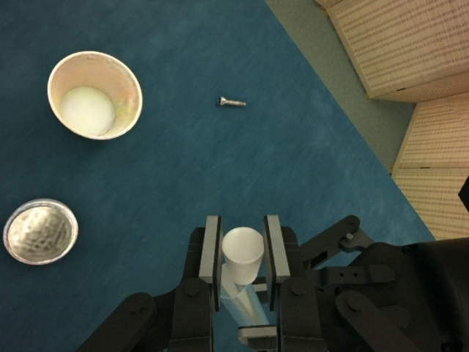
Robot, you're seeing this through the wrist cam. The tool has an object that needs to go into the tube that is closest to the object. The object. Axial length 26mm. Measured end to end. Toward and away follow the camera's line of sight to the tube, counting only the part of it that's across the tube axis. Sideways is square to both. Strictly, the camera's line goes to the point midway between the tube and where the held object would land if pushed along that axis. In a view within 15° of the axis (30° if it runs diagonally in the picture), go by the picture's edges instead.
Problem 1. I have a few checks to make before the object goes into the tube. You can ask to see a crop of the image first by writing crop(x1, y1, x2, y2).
crop(180, 200, 310, 330)
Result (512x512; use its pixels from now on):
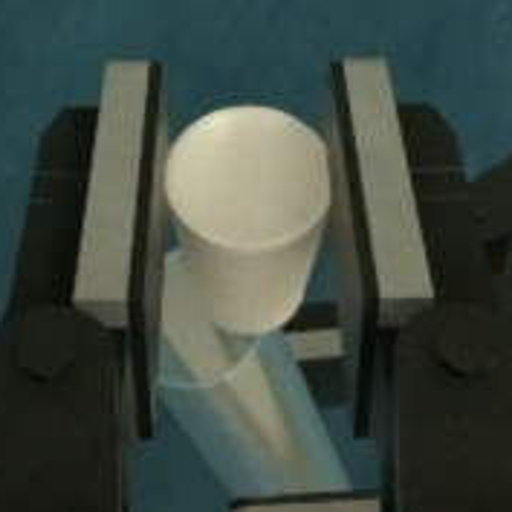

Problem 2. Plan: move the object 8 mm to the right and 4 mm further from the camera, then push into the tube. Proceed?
Not yet. That move goes the wrong way. Swing the object's back end 13° to the left, pivoting on its leading end. Shift the object 8 mm to the left and 4 mm further from the camera. Then slide it straight in.
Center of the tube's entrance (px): (193, 312)
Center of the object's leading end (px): (247, 284)
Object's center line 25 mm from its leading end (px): (249, 178)
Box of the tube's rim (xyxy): [130, 250, 257, 378]
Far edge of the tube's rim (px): (167, 258)
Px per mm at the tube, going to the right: 7.1
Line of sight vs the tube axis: 25°
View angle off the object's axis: 30°
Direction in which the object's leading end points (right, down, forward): [0.01, 0.73, 0.68]
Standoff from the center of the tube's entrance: 8 mm
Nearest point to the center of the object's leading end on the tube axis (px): (180, 288)
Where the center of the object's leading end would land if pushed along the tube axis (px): (259, 308)
